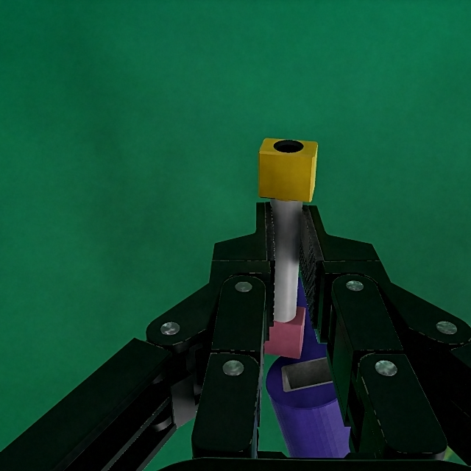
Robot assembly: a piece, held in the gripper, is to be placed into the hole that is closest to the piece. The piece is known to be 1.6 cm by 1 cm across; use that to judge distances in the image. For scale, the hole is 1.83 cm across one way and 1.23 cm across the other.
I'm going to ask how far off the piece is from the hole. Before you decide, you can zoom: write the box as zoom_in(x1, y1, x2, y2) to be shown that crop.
zoom_in(150, 190, 400, 440)
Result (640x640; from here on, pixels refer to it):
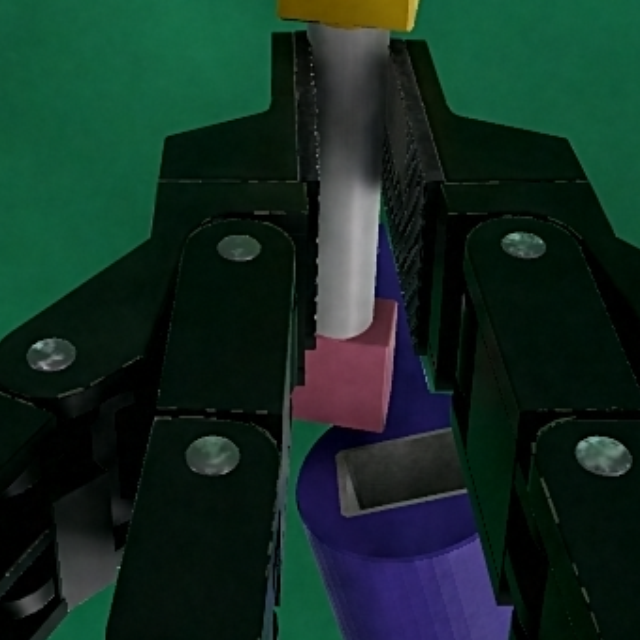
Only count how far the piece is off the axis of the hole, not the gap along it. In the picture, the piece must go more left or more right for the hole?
More right
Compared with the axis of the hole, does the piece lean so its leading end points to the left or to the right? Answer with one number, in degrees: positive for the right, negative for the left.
-13.7
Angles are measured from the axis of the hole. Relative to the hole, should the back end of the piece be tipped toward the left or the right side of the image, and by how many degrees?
Toward the left side, 13.7 degrees
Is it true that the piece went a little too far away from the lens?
Yes
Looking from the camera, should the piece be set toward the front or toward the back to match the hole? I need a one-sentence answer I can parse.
It should be set toward the front.
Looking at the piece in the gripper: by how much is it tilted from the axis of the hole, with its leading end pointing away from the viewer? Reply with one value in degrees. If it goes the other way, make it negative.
10.5
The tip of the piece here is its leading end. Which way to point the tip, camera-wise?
Toward the camera.
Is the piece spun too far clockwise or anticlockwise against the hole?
clockwise
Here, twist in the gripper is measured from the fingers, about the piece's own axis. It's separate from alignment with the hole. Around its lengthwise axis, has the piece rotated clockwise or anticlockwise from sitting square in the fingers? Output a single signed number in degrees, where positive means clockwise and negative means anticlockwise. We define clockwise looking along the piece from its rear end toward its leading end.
11.7
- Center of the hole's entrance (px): (407, 469)
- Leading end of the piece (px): (334, 401)
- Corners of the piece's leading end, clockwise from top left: (287, 369), (391, 385), (383, 435), (274, 418)
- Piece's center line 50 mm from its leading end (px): (344, 129)
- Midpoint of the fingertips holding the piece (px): (344, 98)
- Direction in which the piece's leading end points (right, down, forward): [0.02, 0.82, 0.57]
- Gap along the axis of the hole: 7.6 mm
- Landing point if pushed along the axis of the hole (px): (346, 440)
